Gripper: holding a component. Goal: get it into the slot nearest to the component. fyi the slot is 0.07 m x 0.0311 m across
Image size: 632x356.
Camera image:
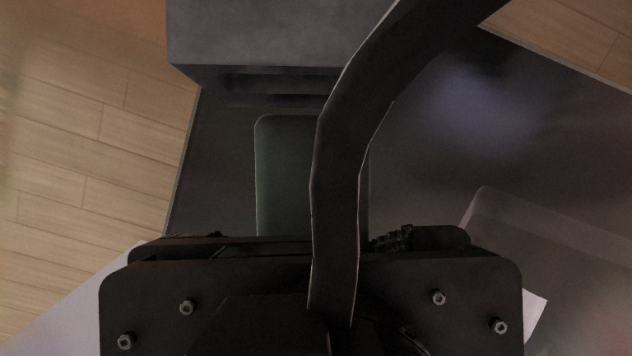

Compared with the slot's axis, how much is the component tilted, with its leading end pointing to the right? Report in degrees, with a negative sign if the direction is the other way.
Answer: 0

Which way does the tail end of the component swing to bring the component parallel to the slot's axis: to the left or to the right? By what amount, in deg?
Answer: 0°

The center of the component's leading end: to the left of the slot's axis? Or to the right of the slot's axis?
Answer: right

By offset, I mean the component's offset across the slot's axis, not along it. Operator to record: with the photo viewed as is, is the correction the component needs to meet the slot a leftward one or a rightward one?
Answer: Leftward

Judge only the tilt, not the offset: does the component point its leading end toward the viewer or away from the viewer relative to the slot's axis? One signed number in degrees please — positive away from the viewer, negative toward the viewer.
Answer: -1

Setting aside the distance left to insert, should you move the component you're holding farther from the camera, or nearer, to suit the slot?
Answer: Nearer
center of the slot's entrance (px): [287, 85]
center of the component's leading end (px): [312, 115]
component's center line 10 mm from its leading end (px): [312, 132]
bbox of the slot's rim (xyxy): [208, 73, 359, 94]
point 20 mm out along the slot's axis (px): [287, 123]
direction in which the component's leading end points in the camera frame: [0.00, -1.00, -0.08]
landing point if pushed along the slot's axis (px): [312, 94]
